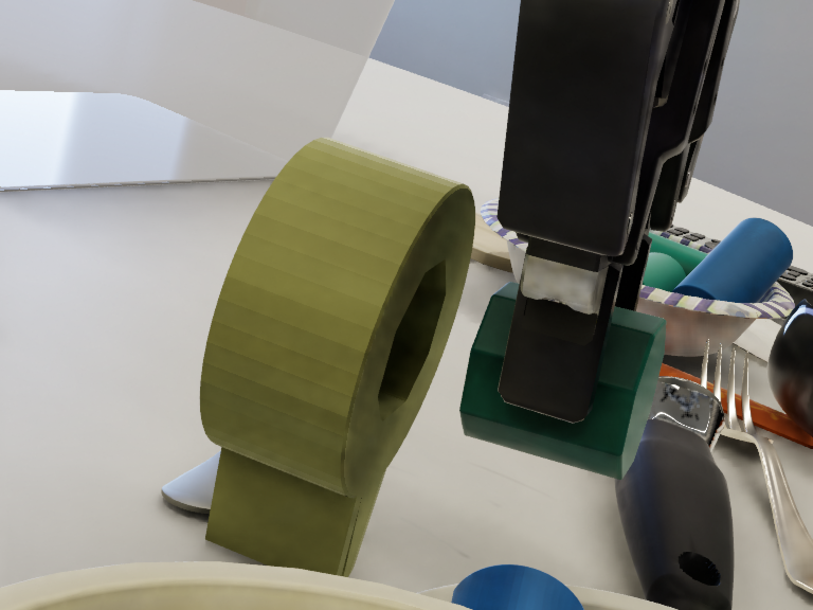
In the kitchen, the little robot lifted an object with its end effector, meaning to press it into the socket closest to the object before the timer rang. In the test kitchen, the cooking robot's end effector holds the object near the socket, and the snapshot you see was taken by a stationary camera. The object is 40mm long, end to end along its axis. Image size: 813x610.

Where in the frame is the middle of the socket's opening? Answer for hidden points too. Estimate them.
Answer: [413, 342]
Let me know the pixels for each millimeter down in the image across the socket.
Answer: 4.0
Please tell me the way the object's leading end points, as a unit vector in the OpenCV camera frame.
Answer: [-0.93, -0.24, 0.26]
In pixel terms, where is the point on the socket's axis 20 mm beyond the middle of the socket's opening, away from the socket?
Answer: [488, 370]
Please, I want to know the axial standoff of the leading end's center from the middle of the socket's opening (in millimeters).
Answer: 18.3
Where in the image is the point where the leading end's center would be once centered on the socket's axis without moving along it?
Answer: [481, 368]
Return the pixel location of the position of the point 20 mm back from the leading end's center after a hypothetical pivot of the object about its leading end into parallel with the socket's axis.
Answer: [561, 388]
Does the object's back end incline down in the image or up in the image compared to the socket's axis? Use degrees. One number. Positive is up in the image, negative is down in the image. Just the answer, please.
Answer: 5
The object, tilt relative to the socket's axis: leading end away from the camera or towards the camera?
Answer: away
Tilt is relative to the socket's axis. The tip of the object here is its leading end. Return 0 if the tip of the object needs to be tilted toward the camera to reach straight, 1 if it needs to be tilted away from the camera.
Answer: 0
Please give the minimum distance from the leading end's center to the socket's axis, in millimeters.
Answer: 2.2
